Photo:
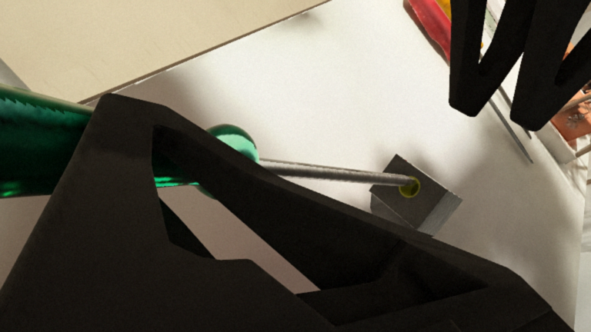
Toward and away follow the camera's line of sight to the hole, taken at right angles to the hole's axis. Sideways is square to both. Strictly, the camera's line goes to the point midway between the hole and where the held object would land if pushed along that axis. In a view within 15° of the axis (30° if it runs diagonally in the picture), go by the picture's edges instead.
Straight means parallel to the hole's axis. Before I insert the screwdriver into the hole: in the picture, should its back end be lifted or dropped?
Lifted
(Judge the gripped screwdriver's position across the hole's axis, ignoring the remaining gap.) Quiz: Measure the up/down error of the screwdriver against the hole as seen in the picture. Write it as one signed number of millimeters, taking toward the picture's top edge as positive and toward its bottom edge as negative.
+3.8 mm
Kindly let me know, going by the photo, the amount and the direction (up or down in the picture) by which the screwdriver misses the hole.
Up, 3.8 mm
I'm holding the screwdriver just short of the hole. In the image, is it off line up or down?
up
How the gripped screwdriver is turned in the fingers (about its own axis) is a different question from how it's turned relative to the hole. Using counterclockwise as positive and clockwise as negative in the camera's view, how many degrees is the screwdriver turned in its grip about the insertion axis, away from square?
+19°
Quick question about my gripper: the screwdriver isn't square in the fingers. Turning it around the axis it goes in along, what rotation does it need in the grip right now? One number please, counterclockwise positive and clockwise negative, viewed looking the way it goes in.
-19°
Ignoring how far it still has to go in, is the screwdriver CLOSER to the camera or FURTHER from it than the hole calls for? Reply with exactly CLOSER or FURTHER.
CLOSER
